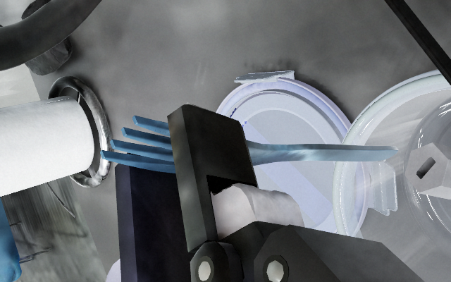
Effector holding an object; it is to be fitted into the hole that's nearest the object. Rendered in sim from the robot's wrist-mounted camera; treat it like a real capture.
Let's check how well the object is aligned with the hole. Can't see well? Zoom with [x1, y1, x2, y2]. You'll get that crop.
[291, 70, 451, 230]
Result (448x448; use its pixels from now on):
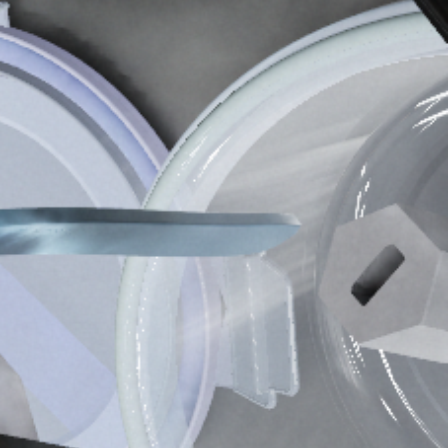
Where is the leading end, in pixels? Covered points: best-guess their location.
(283, 233)
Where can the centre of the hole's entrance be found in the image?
(376, 274)
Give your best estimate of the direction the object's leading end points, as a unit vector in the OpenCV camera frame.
[0.66, 0.03, 0.75]
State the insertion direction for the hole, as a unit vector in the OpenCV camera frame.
[0.85, 0.18, 0.50]
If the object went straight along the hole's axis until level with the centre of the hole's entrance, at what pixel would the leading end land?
(386, 259)
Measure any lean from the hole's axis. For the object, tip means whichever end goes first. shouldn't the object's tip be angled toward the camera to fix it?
yes
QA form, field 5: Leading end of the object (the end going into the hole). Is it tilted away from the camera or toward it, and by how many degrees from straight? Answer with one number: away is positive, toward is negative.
19.8°
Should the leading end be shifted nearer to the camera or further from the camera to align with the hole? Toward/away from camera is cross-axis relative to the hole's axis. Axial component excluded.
further
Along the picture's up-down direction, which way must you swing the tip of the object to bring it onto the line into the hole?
Downward
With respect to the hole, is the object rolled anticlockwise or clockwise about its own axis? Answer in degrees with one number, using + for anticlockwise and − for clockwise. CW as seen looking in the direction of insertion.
-15.7
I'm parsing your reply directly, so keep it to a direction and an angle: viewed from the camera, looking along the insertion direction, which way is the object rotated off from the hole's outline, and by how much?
clockwise 15.7°
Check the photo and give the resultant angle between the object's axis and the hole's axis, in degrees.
20.4
